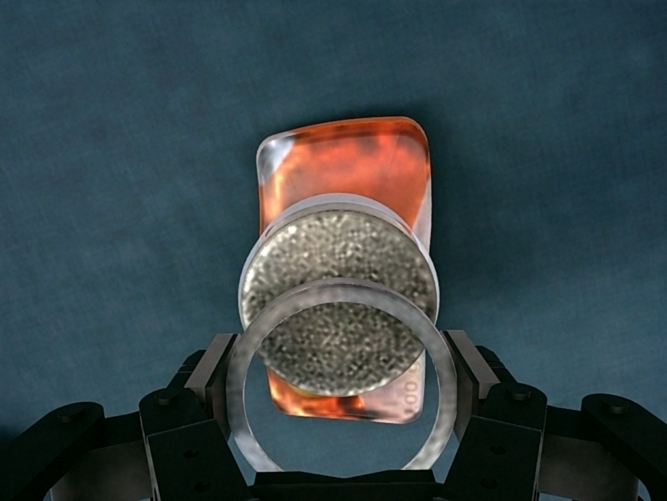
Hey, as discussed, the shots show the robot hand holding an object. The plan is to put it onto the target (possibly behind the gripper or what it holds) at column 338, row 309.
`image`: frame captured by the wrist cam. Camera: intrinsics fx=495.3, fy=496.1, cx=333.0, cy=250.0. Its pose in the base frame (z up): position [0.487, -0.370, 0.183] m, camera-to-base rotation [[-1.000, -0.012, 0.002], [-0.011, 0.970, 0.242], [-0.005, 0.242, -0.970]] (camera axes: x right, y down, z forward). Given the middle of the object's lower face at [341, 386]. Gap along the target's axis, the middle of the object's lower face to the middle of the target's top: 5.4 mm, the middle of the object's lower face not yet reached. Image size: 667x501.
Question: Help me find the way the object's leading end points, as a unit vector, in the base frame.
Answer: [0.00, 0.13, -0.99]

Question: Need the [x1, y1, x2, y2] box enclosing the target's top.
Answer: [240, 212, 436, 398]

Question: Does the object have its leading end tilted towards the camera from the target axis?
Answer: no

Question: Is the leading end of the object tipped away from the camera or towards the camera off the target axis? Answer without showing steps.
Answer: away

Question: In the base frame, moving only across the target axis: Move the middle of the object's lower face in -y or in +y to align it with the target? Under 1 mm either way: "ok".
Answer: -y

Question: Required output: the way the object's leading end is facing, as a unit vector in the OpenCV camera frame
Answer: [0.00, -0.12, 0.99]

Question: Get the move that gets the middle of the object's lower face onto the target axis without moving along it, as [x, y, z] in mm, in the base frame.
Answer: [1.1, -20.9, 0.0]

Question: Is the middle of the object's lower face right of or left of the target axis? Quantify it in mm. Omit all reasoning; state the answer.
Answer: 0.4 mm right

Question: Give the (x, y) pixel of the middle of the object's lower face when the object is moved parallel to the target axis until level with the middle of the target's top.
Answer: [341, 377]

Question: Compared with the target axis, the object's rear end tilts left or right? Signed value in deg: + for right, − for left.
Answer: 0

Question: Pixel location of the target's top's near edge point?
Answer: [336, 211]

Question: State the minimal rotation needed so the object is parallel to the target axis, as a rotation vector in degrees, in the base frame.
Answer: [-7, 0, 0]

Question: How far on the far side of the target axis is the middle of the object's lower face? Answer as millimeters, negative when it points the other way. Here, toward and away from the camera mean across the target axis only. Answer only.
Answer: 20.9

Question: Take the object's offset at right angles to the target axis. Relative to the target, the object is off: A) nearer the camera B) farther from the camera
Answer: B
